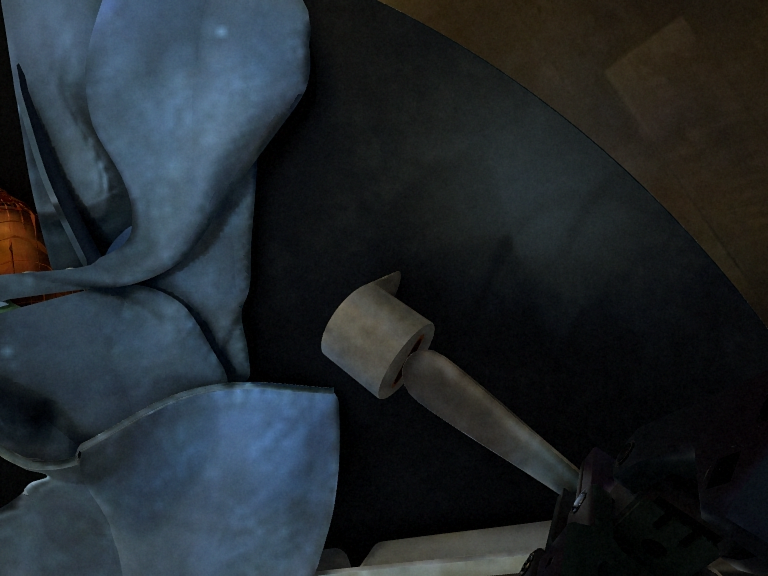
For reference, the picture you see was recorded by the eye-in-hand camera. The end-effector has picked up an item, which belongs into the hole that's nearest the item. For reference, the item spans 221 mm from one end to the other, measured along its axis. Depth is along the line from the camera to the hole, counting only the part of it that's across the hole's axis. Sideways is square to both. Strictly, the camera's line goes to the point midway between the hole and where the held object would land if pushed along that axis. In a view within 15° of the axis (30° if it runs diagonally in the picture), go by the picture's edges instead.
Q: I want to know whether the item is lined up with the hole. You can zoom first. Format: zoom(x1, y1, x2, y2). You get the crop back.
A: zoom(340, 280, 570, 510)
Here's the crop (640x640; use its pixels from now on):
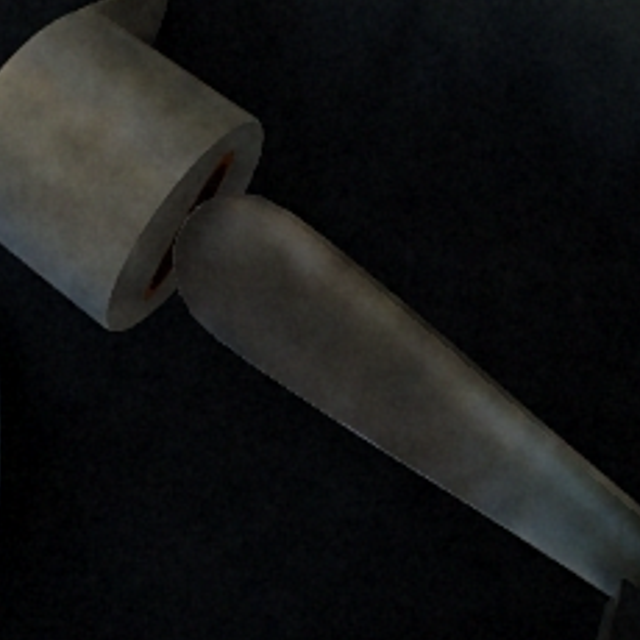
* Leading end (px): [183, 224]
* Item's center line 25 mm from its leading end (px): [331, 334]
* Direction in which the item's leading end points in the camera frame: [-0.76, -0.52, 0.40]
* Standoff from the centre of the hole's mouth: 1 mm
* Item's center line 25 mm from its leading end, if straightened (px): [331, 334]
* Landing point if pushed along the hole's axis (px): [180, 221]
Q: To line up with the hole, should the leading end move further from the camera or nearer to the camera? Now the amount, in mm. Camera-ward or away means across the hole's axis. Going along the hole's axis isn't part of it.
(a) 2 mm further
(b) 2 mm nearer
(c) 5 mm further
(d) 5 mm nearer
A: c
